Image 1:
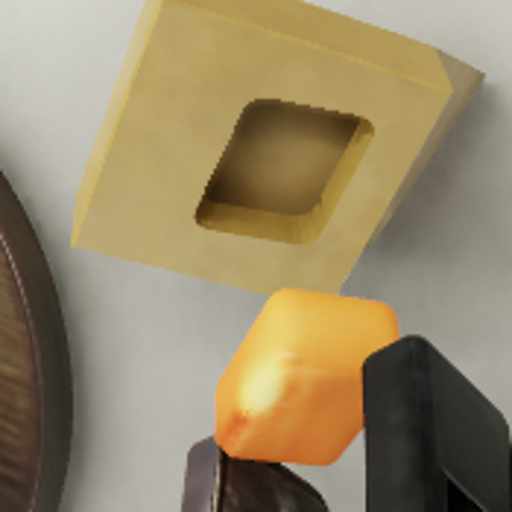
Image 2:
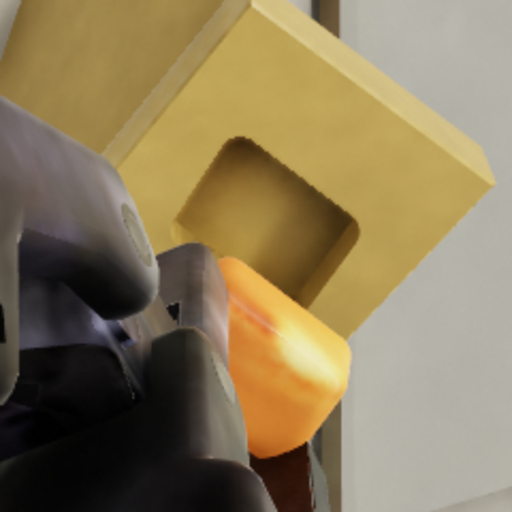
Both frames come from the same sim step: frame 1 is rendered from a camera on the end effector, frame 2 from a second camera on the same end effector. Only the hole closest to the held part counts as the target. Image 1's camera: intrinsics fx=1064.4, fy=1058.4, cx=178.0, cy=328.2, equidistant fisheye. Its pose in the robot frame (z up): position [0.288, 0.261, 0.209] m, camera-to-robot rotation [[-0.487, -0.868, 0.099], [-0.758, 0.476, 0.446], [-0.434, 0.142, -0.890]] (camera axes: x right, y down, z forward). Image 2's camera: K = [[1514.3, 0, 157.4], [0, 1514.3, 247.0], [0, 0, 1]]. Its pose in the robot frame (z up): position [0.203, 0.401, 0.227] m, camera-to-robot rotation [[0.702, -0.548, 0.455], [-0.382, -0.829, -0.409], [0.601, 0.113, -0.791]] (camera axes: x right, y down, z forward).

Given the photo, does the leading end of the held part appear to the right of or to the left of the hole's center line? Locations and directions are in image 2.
Left
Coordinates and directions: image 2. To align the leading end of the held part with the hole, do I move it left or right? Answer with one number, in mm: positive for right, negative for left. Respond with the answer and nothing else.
2
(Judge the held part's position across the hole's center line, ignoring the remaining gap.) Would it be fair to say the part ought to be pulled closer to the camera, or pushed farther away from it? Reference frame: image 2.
pushed
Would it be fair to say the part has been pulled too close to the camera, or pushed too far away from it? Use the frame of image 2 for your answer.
pulled
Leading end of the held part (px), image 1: x=300, y=341
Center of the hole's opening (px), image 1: x=282, y=174
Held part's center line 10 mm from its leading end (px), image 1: x=307, y=405
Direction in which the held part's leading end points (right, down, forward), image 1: [-0.01, -0.75, 0.67]
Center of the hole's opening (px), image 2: x=265, y=230
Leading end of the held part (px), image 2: x=258, y=338
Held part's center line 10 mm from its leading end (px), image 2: x=254, y=378
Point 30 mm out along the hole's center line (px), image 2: x=274, y=334
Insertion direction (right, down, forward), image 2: [0.03, -0.45, 0.89]
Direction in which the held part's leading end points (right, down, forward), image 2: [0.11, -0.43, 0.90]
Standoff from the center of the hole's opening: 33 mm
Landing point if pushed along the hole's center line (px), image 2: x=251, y=224
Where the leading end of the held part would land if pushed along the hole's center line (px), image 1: x=280, y=187
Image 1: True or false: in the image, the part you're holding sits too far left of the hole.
True
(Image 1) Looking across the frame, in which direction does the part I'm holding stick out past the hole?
To the left.
